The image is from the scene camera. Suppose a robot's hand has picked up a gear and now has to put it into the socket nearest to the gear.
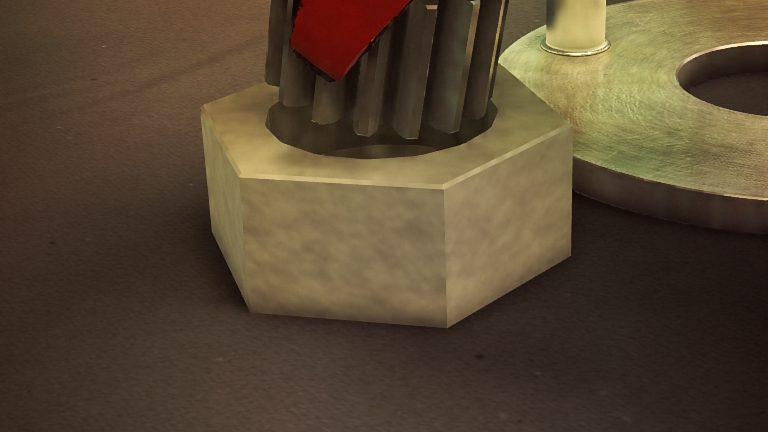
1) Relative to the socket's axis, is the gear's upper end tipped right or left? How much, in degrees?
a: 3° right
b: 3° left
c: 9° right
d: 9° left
c

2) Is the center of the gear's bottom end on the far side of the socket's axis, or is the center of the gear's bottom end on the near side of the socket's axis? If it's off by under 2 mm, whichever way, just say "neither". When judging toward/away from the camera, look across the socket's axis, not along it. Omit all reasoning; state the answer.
neither

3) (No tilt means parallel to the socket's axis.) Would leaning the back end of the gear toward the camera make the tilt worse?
Yes
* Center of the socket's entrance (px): (381, 113)
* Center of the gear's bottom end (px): (378, 84)
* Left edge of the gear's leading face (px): (263, 73)
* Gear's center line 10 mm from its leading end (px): (384, 35)
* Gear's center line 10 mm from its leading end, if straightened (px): (376, 32)
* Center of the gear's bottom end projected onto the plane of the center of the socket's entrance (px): (379, 113)
